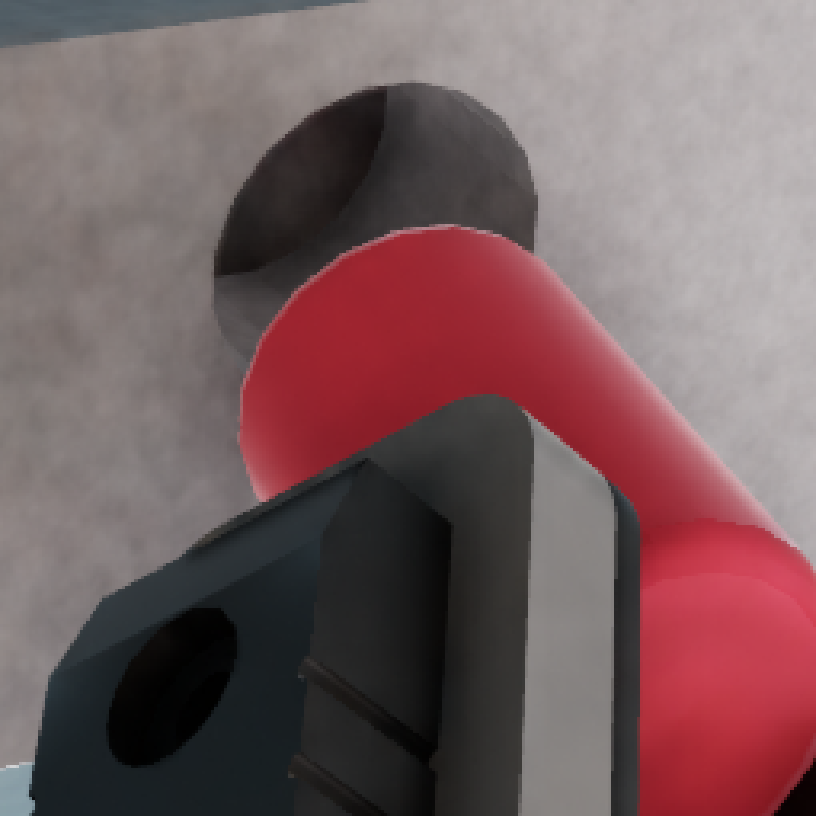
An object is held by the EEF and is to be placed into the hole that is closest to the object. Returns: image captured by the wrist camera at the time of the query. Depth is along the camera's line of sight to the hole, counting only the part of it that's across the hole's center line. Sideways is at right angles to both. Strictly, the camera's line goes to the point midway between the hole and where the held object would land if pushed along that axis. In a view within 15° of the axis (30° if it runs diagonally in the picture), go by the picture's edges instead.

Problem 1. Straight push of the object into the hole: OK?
No. Swing the object's rear end 5° toward the top of the picture, pivoting on its leading end. Shift the object 4 mm toward the top of the picture. Then push it straight in.
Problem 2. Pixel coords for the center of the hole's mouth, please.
[379, 251]
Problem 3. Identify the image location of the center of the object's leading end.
[402, 378]
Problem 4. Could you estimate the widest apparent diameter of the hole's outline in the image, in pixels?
362 px
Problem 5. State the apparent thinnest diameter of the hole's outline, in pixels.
287 px
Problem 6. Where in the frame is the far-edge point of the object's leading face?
[507, 475]
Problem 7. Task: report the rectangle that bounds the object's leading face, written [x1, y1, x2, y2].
[230, 215, 568, 538]
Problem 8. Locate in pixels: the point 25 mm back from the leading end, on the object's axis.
[625, 671]
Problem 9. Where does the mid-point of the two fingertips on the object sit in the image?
[557, 796]
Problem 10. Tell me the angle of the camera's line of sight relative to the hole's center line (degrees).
37°
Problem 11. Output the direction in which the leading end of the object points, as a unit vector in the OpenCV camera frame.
[-0.41, -0.36, 0.84]
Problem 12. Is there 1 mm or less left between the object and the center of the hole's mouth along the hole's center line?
No
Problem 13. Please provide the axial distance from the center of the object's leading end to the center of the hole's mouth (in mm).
9 mm
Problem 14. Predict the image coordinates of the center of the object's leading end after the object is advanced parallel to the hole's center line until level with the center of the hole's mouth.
[322, 302]
